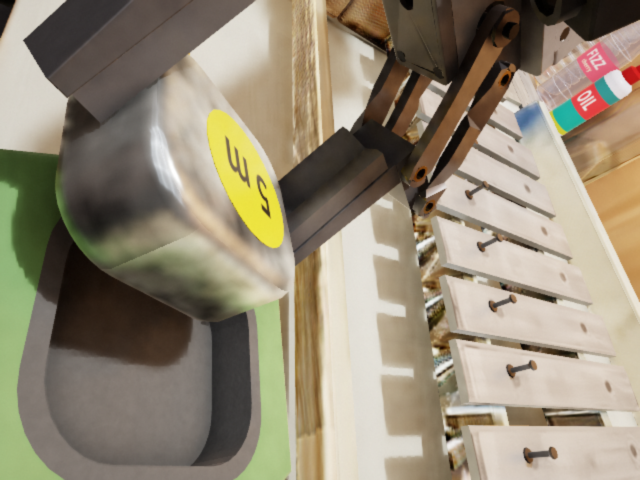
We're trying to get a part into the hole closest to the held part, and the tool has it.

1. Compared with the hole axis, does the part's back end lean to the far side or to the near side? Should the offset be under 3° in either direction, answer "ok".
Far side
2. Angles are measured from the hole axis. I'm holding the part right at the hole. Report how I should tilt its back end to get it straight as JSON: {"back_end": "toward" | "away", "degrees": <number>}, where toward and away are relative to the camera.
{"back_end": "toward", "degrees": 10}
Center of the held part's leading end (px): [151, 211]
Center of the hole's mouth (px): [173, 342]
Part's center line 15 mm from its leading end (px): [200, 189]
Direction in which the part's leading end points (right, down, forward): [-0.91, 0.36, 0.21]
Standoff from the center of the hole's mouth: 9.0 mm
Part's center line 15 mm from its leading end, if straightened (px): [194, 188]
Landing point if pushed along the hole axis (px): [128, 223]
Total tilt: 10°
